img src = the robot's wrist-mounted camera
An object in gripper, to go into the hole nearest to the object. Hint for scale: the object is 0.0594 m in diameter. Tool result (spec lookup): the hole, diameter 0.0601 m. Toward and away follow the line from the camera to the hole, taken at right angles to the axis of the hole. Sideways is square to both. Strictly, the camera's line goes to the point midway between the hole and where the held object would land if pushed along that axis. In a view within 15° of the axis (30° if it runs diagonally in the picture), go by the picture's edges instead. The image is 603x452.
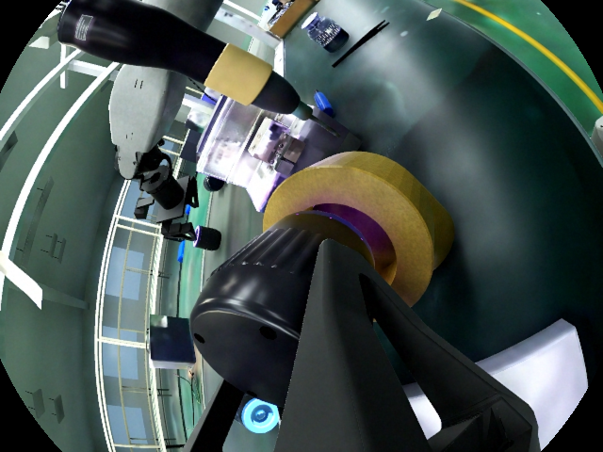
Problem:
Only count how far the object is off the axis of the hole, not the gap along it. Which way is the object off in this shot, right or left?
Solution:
It's off to the left.
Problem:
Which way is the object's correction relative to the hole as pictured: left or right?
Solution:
Right
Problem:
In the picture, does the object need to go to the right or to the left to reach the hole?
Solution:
It needs to go to the right.
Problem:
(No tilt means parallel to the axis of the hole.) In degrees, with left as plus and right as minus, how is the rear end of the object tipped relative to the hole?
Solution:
-6°
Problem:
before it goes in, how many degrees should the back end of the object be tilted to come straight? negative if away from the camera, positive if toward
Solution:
-12°
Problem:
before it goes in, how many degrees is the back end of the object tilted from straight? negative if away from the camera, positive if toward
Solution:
+12°
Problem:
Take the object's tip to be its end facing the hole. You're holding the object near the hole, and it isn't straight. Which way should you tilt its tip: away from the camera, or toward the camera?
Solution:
toward
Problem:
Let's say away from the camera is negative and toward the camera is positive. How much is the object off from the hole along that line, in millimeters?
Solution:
-4.5 mm
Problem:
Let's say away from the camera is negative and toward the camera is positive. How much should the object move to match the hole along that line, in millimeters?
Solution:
+4.5 mm
